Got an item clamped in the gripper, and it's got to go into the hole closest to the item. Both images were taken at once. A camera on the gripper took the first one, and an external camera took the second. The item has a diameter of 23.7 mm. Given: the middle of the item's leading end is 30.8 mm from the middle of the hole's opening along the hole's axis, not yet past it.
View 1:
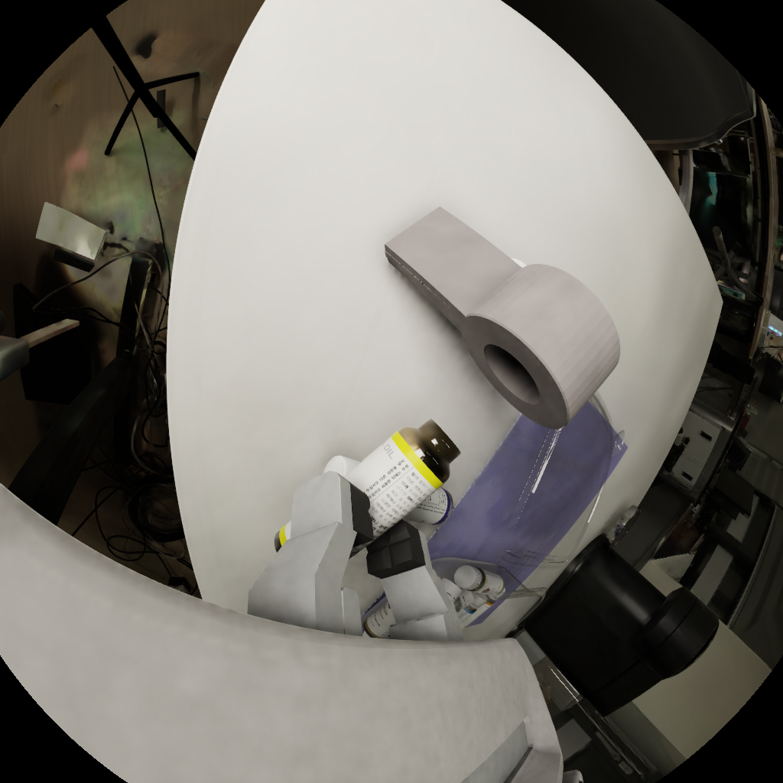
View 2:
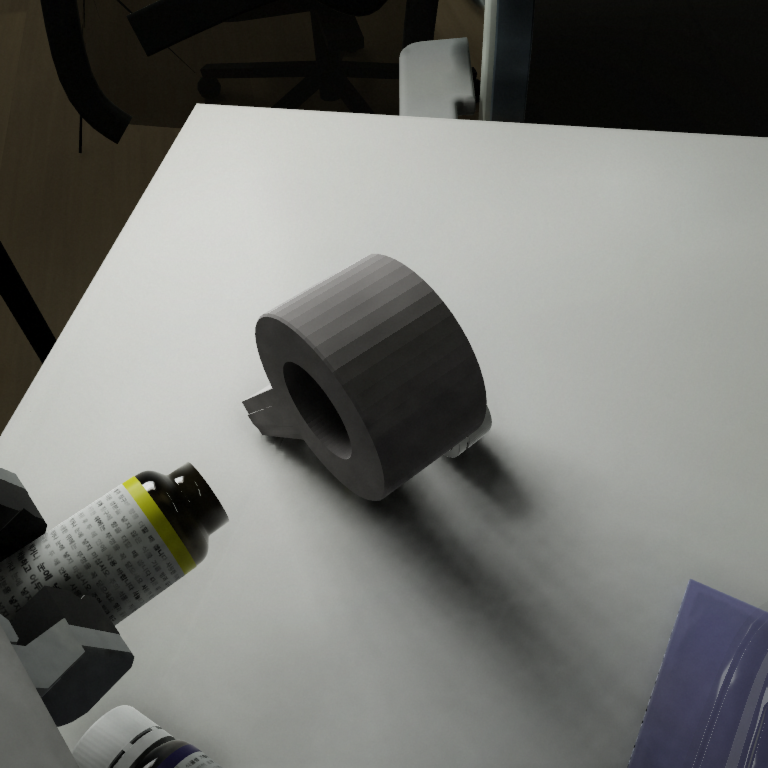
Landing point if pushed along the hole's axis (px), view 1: [509, 376]
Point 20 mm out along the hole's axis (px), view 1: [469, 413]
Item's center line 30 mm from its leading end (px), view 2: [84, 576]
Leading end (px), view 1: [445, 435]
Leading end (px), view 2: [208, 491]
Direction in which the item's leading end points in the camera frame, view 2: [0.76, -0.53, 0.37]
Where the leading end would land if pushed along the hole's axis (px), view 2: [320, 417]
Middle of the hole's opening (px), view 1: [511, 375]
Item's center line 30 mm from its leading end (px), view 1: [377, 493]
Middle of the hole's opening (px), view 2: [316, 411]
